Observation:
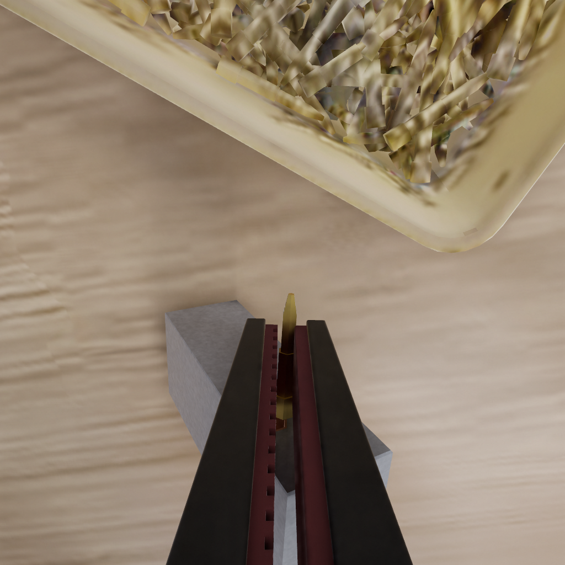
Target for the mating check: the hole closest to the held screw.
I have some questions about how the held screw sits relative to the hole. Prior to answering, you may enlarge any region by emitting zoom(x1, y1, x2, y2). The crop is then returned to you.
zoom(200, 300, 360, 460)
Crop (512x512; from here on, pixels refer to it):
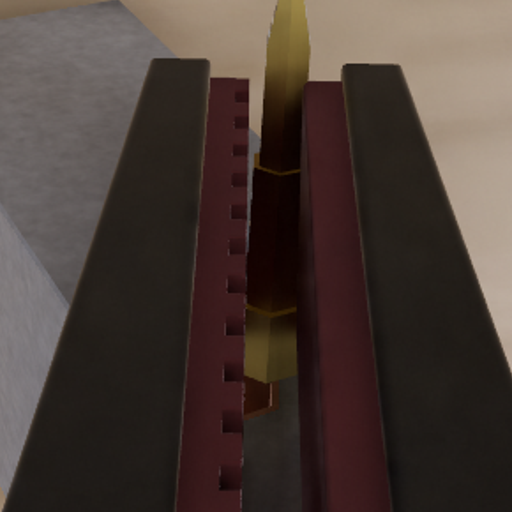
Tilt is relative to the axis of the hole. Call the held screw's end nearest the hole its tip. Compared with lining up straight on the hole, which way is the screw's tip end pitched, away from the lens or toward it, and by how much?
Toward the lens, 5°
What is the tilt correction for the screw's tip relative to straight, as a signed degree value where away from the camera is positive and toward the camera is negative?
+5°
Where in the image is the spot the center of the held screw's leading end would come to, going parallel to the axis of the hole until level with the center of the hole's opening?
(264, 388)
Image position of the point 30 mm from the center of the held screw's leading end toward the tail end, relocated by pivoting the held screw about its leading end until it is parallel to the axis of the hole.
(287, 32)
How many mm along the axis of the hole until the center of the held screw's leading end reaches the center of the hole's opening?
2.7 mm
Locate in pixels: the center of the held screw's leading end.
(266, 361)
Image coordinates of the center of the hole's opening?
(233, 388)
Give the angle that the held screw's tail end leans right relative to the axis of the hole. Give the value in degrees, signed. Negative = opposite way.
0
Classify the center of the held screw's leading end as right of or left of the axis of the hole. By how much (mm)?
Right, 2.6 mm
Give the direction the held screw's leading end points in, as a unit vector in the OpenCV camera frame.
[-0.06, 0.95, 0.30]
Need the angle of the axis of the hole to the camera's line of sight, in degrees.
50 degrees
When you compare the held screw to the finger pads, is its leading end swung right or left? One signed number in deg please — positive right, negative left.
-2
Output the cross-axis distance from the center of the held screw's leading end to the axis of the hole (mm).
2.6 mm
